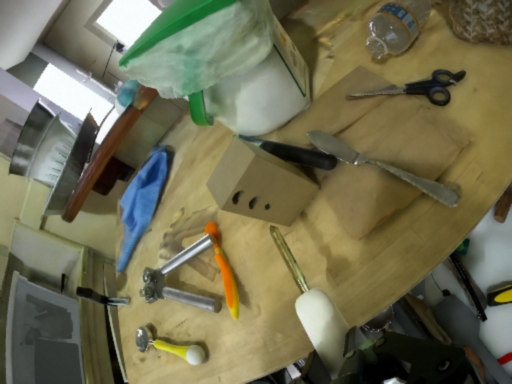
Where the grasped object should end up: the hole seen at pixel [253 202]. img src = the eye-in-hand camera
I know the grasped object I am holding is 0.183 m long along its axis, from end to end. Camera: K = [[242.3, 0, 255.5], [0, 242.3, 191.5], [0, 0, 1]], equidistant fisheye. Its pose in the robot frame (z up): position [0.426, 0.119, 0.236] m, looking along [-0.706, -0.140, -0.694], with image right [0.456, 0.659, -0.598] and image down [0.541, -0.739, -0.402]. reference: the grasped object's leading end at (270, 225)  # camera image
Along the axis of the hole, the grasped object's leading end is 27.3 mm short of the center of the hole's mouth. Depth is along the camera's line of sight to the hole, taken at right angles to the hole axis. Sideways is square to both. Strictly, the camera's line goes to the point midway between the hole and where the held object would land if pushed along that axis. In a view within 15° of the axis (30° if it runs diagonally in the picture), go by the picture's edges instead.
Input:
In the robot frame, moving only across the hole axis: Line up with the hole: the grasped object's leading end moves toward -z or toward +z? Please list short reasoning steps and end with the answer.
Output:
Move to the right ≈ 1.0 mm, along [0.00, 0.97, -0.25]
Move further from the camera ≈ -8.1 mm, along [0.00, -0.25, -0.97]
z: 1.0 × -0.25 + -8.1 × -0.97 = 7.6 mm
Answer: +z

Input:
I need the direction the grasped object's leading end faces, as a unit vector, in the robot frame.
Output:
[-0.99, 0.15, 0.06]

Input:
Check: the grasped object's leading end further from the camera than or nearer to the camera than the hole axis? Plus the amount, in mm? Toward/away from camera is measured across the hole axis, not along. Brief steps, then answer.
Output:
Leading end at (270, 225), hole at (253, 202)
Gap along the axis ≈ 27.3 mm
Pushed straight in, it lands at (256, 207)
Its miss has a component of 5.8 px further from the camera
Scale that way ≈ 0.71 px/mm
Offset = 5.8 / 0.71 = 8.2 mm
Answer: Further, 8.2 mm

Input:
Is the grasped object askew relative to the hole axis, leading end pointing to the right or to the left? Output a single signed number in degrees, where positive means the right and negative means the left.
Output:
8

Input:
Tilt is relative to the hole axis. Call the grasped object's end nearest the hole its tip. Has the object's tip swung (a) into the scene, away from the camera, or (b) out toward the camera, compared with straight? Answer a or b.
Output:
b

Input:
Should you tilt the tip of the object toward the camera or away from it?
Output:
away
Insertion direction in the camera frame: [-0.46, -0.54, 0.71]
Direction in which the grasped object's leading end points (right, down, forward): [-0.38, -0.67, 0.63]
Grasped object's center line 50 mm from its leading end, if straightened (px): (301, 265)
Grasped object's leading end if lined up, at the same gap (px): (267, 220)
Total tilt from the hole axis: 9°
